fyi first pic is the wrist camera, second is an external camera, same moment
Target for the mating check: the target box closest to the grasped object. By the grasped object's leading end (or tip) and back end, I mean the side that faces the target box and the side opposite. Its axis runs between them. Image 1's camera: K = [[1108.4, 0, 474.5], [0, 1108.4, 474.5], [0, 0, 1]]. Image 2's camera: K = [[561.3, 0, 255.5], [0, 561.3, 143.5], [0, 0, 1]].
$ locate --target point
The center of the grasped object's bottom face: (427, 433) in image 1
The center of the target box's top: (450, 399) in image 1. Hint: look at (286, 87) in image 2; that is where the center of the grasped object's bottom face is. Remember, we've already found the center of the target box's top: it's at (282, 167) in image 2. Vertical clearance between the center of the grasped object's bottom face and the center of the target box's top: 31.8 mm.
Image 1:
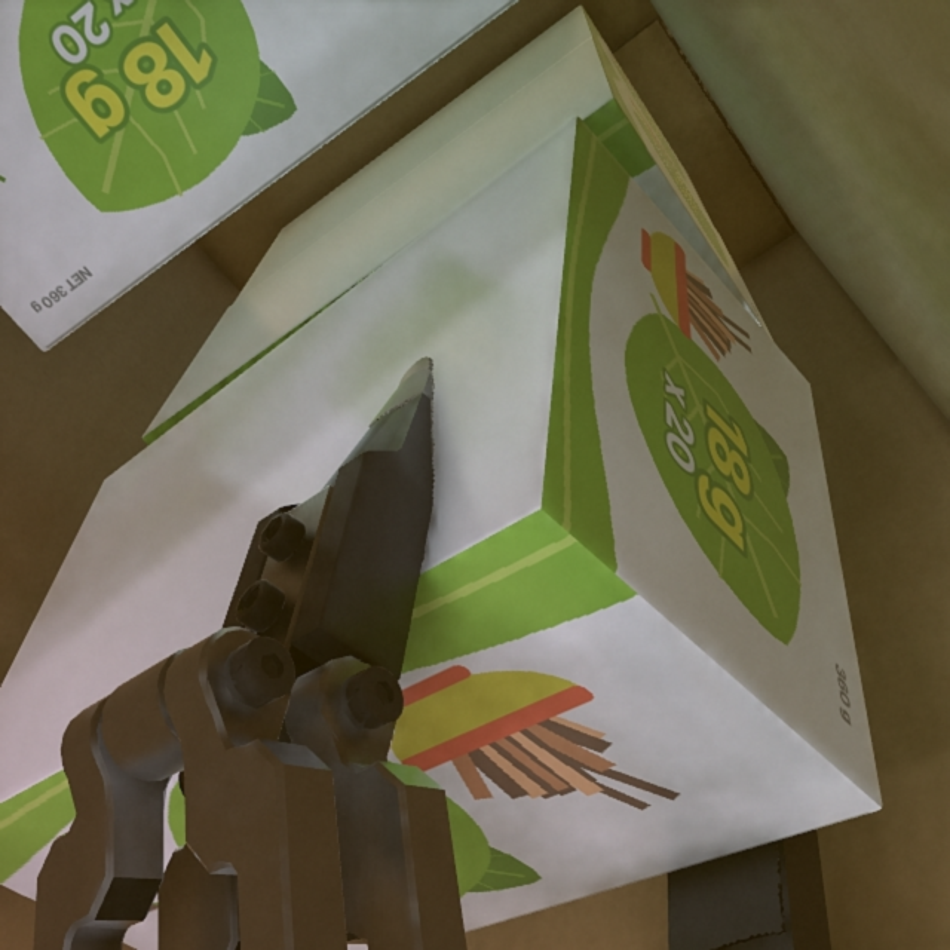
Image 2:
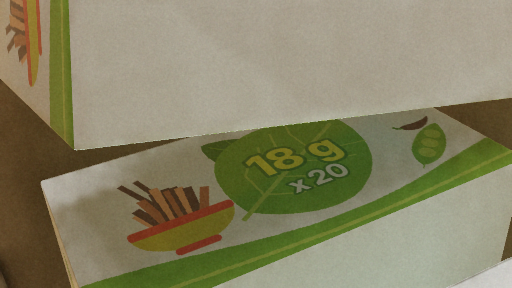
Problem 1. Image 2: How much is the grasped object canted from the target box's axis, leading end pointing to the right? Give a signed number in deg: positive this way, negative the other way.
-6

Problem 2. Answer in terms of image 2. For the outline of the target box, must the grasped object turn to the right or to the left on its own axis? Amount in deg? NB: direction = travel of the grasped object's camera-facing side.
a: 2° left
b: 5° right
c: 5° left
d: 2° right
c

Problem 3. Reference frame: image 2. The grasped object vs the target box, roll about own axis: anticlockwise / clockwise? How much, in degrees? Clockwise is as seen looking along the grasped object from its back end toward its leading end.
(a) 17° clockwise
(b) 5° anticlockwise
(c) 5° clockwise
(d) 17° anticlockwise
b

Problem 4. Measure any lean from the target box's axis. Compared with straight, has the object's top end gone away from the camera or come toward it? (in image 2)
Away

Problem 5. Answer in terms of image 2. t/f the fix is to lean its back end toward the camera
true

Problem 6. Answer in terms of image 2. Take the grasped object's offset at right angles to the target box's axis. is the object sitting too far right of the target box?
yes

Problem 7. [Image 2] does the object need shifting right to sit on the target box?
no

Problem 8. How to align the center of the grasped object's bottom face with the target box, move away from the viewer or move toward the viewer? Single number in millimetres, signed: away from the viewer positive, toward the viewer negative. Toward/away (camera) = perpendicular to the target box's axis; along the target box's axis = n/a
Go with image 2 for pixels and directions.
+7.3

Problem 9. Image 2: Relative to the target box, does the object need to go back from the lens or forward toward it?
Back from the lens, 7.3 mm.

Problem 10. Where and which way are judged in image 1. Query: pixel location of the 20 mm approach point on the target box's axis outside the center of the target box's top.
(444, 437)

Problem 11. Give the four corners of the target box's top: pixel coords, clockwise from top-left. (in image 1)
(137, 439), (614, 95), (783, 357), (324, 632)

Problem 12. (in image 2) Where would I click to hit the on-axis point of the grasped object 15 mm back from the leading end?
(291, 32)

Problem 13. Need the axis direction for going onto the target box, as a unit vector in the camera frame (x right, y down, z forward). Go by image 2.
[0.05, 0.85, 0.52]

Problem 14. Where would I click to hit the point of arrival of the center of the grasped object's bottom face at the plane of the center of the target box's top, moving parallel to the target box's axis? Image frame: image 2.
(288, 180)

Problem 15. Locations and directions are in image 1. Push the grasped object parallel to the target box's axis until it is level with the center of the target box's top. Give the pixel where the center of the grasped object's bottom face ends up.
(438, 372)

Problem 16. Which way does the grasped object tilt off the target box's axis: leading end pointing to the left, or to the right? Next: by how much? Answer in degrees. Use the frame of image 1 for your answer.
2° right
